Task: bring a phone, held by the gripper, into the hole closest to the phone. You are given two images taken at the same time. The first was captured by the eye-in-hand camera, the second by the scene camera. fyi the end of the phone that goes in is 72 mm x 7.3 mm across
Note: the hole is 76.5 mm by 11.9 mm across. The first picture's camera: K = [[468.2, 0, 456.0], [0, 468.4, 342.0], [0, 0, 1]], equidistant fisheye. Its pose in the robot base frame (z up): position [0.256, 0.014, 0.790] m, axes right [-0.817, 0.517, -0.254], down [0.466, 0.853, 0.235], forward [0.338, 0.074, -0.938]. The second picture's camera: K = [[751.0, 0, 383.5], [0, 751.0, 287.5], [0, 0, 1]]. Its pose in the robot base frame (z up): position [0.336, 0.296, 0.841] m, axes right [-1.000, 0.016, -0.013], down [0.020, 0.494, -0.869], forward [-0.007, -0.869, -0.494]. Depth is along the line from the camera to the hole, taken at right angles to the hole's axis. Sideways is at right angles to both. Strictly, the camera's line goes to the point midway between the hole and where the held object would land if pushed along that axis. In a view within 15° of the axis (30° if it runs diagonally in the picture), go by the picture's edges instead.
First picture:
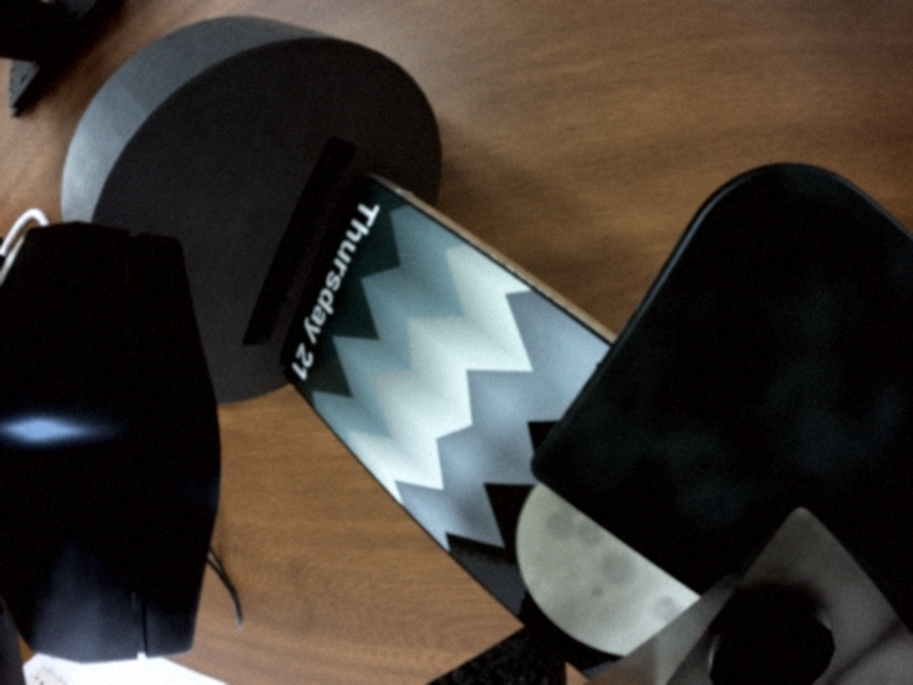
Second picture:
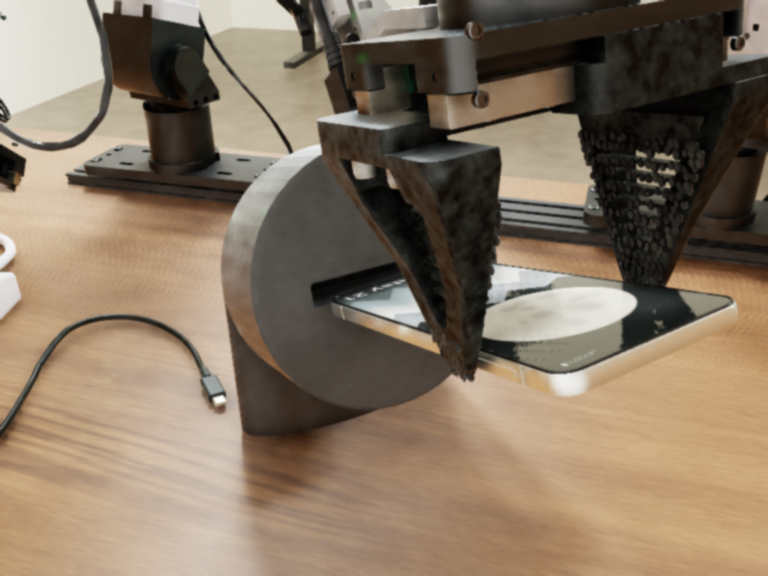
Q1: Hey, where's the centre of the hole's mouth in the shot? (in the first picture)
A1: [293, 249]
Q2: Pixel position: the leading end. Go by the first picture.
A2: [317, 273]
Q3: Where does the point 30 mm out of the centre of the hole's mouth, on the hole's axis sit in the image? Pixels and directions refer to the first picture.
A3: [346, 300]
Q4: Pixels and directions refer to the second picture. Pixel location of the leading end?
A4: [394, 284]
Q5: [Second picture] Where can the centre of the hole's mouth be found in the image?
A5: [383, 276]
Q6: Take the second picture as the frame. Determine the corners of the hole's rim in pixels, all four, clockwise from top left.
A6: [309, 284], [448, 247], [451, 270], [314, 308]
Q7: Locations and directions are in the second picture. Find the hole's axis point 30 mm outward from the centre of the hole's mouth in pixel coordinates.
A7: [412, 284]
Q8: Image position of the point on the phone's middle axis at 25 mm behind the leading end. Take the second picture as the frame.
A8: [420, 290]
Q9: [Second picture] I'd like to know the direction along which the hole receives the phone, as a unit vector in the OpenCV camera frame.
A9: [-0.44, -0.13, 0.89]
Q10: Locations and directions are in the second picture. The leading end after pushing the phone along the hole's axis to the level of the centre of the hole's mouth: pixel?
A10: [382, 281]
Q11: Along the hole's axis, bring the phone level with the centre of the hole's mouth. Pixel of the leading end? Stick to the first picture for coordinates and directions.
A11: [296, 252]
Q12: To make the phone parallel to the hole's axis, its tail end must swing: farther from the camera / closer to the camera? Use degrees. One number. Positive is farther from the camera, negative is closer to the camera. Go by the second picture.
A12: 0
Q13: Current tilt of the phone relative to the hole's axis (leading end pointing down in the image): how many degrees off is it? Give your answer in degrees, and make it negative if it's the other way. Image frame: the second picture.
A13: 1
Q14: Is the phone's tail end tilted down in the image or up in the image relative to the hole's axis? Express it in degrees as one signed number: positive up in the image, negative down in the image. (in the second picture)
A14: 1
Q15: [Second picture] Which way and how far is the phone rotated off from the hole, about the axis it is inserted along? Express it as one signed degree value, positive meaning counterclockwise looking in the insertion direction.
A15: +2°
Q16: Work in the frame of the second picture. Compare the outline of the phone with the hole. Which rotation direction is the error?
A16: Counterclockwise
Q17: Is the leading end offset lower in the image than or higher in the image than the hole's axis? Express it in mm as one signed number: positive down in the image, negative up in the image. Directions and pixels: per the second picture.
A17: 2.2
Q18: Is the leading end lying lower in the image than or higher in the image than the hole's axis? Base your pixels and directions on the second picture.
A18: lower
